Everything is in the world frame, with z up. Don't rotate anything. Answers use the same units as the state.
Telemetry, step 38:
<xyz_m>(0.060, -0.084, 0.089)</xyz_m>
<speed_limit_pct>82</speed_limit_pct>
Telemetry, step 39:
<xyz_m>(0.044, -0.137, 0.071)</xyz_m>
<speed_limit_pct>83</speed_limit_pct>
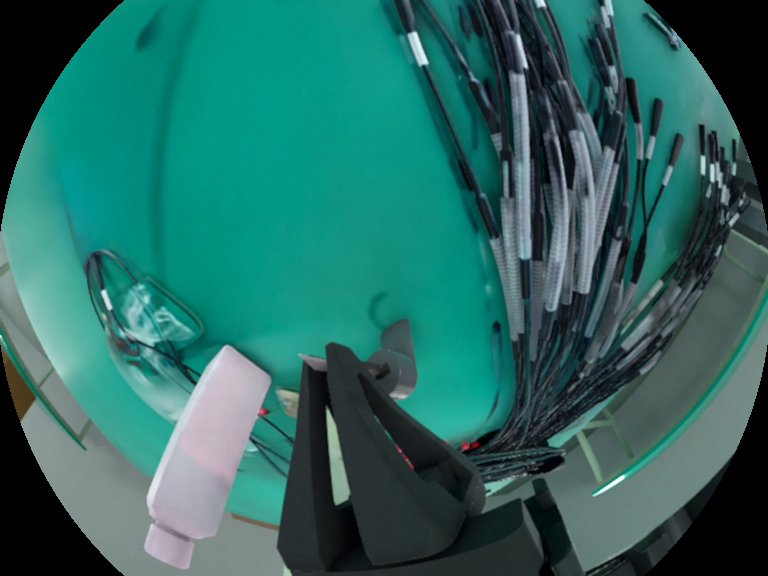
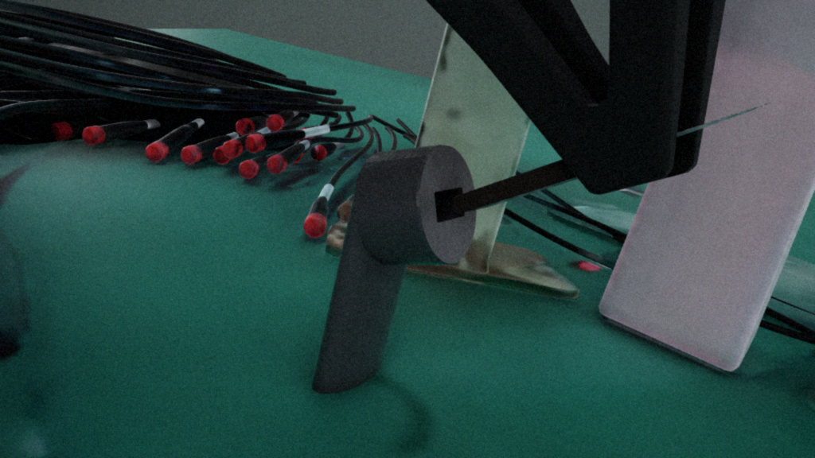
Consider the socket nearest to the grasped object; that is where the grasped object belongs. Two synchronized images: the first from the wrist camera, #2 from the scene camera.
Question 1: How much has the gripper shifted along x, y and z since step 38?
(-0.016, -0.053, -0.018)
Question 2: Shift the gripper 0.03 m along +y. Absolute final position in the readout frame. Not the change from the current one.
(0.044, -0.107, 0.071)
